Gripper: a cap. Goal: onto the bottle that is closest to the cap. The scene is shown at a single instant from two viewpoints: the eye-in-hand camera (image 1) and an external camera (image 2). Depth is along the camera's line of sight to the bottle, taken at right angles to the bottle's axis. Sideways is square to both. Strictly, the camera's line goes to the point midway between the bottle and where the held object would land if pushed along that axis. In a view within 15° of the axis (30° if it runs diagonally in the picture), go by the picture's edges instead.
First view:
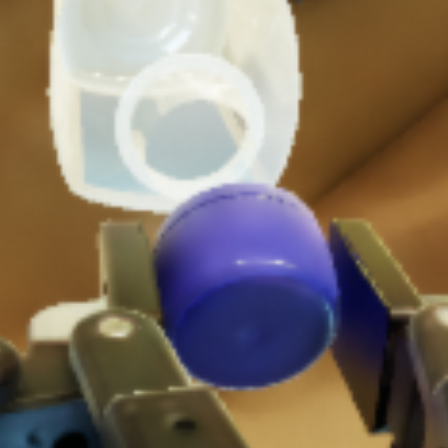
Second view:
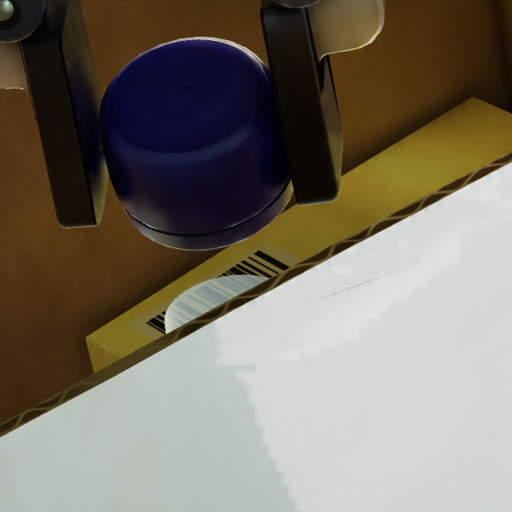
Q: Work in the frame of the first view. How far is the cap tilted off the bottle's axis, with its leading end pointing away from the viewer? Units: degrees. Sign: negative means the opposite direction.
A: -14
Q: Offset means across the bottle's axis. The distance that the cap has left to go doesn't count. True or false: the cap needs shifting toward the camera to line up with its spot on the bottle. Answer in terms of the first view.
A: True
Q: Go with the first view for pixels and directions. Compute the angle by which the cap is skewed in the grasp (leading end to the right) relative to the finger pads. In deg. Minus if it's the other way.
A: 0
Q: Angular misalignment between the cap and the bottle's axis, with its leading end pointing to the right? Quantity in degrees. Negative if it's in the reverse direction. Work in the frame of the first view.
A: 6
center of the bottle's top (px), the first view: (200, 153)
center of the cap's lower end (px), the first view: (236, 248)
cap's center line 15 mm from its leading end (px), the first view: (247, 305)
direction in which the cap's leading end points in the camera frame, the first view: [-0.01, -0.58, 0.82]
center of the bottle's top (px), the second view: (228, 311)
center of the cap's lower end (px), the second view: (210, 184)
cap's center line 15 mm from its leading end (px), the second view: (192, 124)
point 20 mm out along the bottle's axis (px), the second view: (209, 218)
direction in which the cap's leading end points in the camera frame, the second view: [0.20, 0.65, 0.73]
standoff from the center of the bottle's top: 31.5 mm
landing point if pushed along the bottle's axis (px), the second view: (240, 334)
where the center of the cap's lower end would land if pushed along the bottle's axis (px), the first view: (212, 186)
